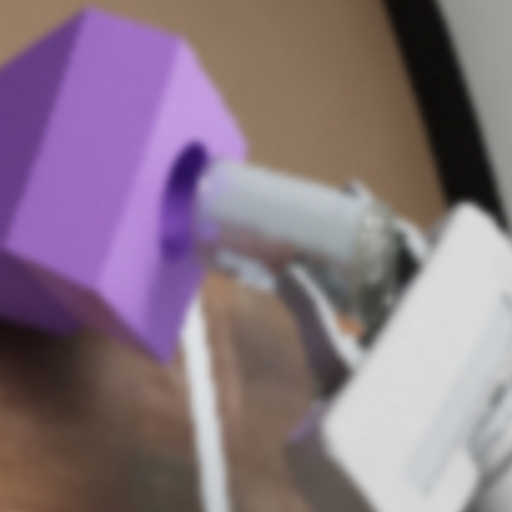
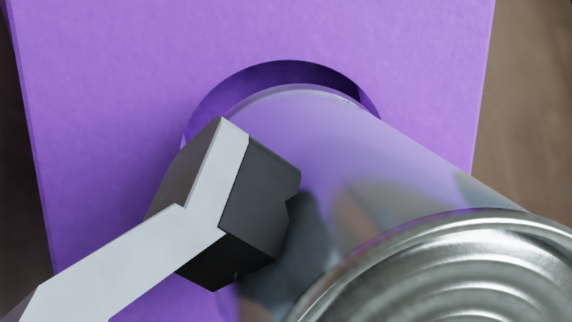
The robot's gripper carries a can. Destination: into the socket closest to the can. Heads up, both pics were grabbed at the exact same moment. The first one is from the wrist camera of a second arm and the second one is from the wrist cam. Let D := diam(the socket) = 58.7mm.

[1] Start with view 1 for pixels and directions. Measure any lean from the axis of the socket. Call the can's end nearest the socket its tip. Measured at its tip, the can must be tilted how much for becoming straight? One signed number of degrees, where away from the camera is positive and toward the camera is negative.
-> -6°

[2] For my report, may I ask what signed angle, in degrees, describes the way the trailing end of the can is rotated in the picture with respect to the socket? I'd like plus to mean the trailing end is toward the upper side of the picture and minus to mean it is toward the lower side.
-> +7°

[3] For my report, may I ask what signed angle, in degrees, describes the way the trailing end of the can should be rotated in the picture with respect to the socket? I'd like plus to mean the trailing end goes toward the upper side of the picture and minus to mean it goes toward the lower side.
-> -7°
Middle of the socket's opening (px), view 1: [184, 202]
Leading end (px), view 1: [214, 214]
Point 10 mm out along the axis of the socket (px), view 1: [202, 210]
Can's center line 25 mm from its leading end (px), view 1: [259, 227]
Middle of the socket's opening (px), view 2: [285, 162]
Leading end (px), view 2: [294, 186]
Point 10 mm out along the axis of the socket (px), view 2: [289, 177]
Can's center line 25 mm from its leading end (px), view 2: [321, 223]
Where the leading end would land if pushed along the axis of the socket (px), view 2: [287, 160]
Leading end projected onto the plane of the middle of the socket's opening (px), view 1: [184, 201]
